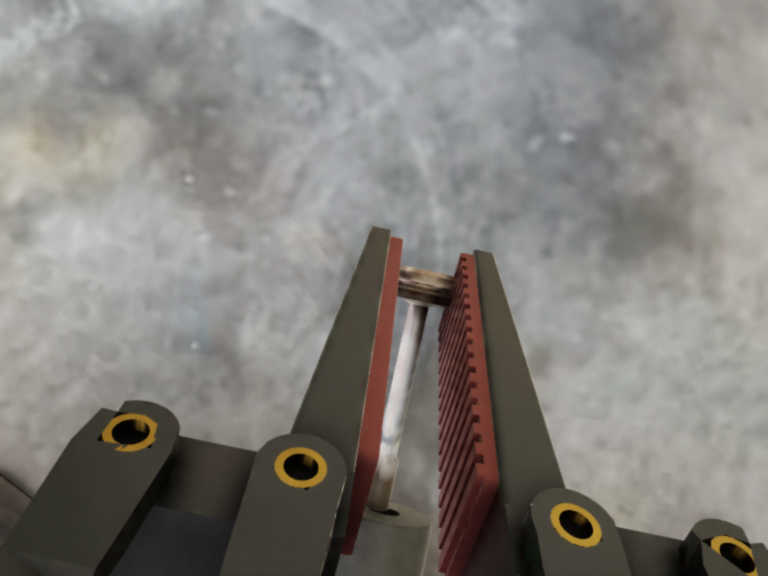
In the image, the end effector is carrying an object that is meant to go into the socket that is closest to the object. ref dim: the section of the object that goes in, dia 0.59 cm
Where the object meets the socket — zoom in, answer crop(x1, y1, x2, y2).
crop(290, 350, 470, 530)
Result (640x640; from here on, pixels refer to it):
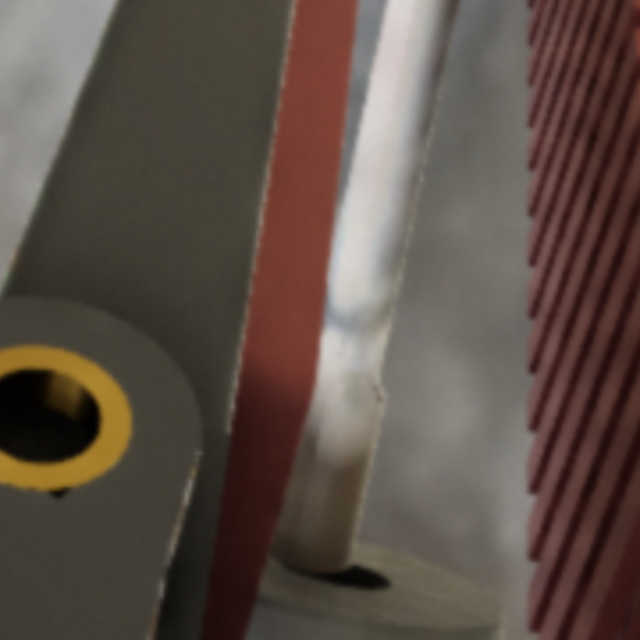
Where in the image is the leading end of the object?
[305, 554]
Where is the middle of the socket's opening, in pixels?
[334, 571]
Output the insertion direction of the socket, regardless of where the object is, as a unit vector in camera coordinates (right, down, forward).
[-0.20, 0.97, -0.13]
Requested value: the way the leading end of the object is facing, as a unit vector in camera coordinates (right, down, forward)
[-0.21, 0.98, 0.00]
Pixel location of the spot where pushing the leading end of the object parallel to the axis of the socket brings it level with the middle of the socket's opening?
[299, 579]
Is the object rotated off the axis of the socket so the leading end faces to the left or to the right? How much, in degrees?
Left, 1°
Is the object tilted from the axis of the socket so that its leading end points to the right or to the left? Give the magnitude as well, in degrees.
Left, 1°
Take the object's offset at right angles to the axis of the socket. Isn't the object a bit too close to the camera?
Yes
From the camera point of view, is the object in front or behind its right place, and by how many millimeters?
In front, 4.5 mm
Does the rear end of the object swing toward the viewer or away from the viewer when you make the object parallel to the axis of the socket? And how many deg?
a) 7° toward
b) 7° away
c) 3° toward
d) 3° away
b
